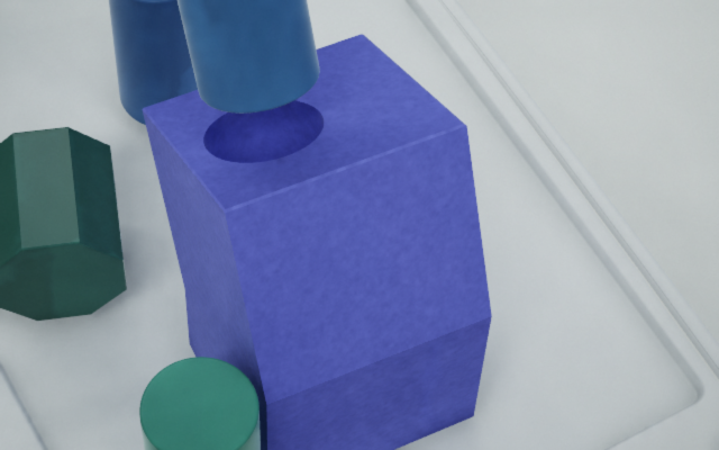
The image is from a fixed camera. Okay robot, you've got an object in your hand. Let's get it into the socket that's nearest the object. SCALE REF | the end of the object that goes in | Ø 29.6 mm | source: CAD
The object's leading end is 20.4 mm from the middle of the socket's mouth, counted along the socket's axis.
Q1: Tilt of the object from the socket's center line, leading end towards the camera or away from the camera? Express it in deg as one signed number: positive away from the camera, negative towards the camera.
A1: 1

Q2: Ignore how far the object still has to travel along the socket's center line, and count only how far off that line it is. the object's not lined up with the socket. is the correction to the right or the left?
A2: to the left

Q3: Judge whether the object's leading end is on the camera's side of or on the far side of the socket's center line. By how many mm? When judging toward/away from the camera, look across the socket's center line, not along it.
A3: Camera's side, 13.0 mm

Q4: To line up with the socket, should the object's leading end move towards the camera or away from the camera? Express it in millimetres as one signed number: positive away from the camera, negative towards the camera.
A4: 13.0

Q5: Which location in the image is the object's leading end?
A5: (259, 81)

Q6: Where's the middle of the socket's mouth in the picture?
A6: (263, 130)

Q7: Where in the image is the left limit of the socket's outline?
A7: (203, 142)

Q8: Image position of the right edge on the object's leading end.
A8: (319, 69)

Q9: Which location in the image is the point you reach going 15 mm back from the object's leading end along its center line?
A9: (247, 26)

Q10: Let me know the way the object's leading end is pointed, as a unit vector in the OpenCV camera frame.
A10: [0.15, 0.82, 0.56]

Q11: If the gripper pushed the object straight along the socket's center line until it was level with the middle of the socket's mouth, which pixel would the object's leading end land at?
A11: (273, 154)

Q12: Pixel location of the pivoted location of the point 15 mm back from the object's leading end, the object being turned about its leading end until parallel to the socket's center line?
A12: (248, 26)

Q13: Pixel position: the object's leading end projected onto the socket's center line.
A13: (249, 58)
